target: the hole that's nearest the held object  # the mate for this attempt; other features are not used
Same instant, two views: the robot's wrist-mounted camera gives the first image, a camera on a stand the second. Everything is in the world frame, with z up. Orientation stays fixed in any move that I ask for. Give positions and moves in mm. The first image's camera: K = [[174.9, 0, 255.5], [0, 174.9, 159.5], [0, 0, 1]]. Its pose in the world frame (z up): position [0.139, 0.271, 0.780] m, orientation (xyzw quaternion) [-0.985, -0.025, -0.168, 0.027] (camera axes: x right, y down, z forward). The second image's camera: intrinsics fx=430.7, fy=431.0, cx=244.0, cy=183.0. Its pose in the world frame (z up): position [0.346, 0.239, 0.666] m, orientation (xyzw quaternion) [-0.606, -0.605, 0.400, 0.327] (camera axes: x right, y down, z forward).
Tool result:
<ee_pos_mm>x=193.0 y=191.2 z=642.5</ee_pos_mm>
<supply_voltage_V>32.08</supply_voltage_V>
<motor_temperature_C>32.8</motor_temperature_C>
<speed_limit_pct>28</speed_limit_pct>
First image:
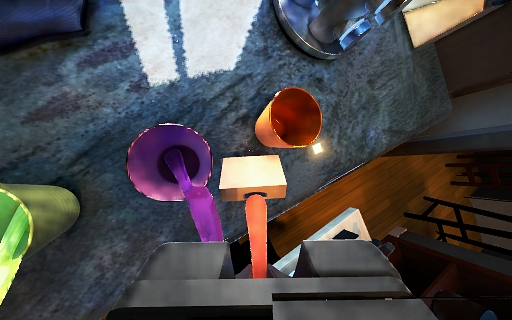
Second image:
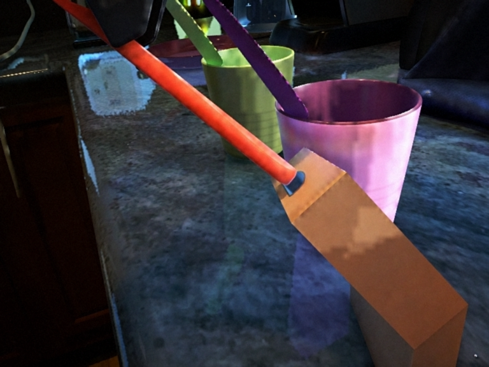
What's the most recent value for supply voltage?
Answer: 32.08 V
